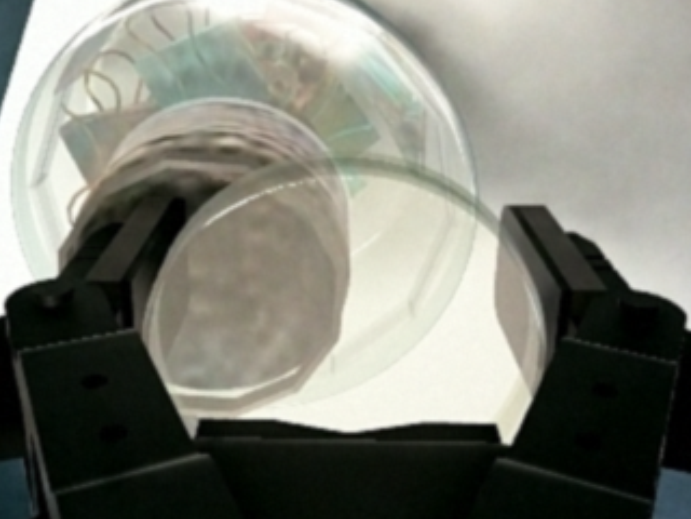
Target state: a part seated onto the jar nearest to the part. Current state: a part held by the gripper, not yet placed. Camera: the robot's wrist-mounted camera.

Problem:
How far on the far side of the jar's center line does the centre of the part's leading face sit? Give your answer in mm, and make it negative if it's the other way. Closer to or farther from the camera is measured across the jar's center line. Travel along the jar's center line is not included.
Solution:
-10
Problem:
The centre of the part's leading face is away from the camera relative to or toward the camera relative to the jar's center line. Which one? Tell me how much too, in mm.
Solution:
10 mm toward
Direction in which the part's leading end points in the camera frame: [-0.01, -0.35, 0.94]
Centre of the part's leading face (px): [344, 332]
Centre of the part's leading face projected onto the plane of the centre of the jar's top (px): [343, 268]
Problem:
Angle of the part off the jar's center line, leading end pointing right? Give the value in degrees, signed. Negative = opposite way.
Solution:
0
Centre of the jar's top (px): [202, 296]
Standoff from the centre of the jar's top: 23 mm
